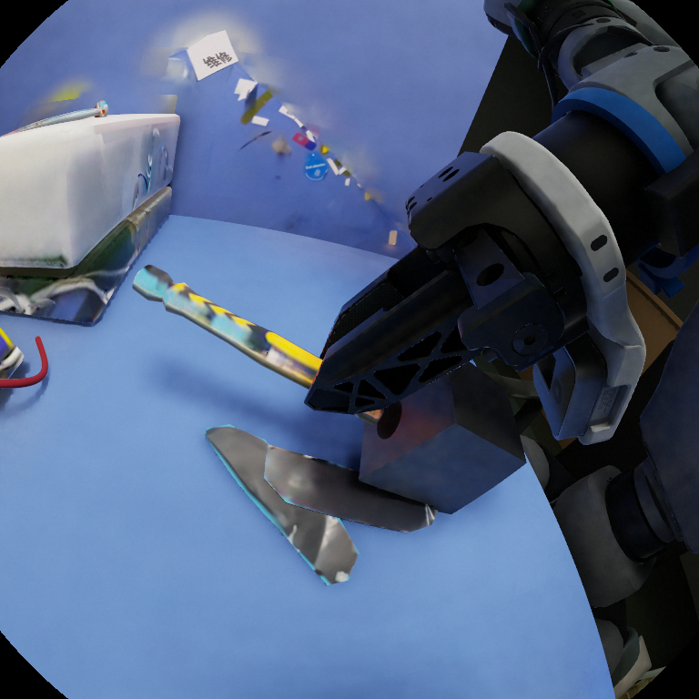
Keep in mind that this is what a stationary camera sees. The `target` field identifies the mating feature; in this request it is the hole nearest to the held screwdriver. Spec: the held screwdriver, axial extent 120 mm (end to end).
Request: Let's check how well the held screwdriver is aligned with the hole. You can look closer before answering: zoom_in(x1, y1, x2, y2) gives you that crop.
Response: zoom_in(260, 280, 470, 490)
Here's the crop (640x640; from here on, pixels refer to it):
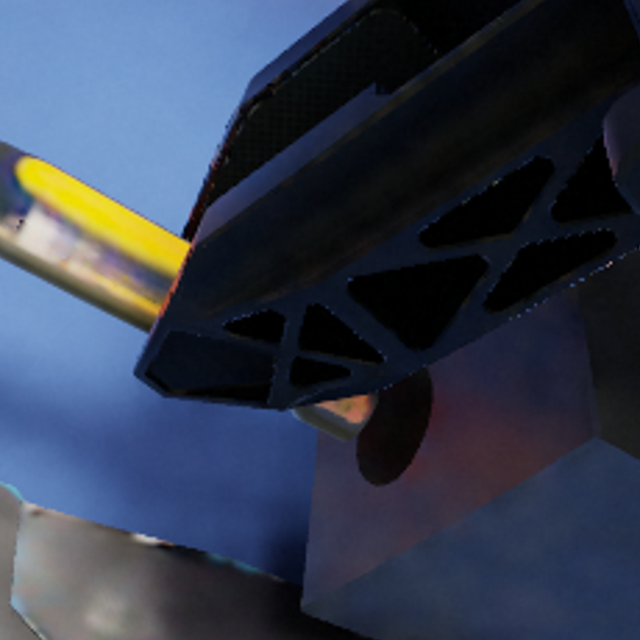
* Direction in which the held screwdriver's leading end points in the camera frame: [0.84, 0.48, 0.26]
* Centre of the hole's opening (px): (393, 421)
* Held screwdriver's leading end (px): (359, 387)
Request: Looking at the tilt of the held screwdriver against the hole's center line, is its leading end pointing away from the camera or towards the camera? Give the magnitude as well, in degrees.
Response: Towards, 2 degrees
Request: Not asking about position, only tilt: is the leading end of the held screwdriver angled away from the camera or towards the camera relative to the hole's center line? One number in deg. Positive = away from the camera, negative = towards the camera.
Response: -2
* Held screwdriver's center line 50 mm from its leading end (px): (50, 224)
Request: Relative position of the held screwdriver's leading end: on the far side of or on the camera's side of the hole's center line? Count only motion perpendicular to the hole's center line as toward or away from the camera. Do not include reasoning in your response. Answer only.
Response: Camera's side
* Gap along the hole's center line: 0.87 cm
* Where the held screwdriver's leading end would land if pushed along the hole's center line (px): (405, 411)
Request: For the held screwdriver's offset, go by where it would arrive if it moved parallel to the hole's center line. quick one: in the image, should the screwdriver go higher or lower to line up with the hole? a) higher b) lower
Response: b
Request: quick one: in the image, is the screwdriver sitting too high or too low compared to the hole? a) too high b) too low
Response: a
